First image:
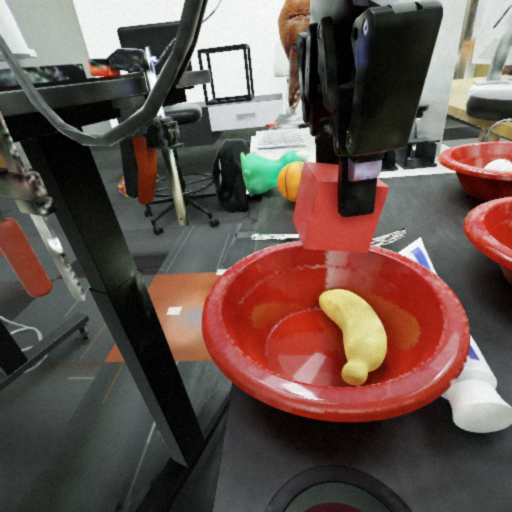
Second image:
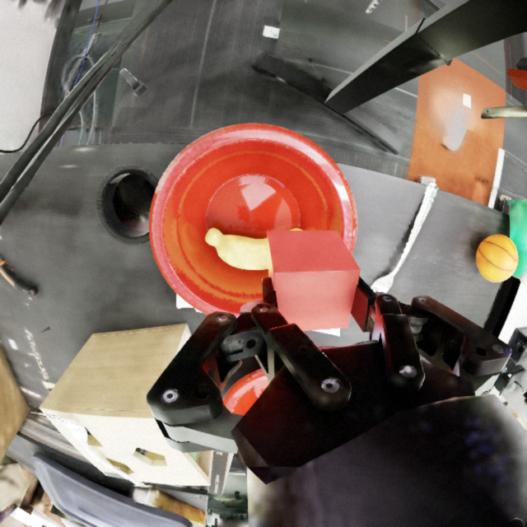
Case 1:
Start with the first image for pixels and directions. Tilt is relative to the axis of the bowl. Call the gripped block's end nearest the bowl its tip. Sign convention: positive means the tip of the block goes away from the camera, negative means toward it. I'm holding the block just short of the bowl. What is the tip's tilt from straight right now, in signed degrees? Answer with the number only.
-4
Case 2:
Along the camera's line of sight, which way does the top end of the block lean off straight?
Away from the camera
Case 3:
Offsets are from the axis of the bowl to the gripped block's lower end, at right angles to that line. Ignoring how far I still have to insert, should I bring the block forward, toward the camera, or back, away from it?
I should bring it forward.
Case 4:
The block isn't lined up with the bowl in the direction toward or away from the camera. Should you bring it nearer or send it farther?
Nearer
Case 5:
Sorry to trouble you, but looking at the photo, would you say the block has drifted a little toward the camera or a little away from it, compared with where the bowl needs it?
away
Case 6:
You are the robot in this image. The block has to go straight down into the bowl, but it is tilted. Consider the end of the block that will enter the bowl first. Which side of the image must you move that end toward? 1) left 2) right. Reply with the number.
2
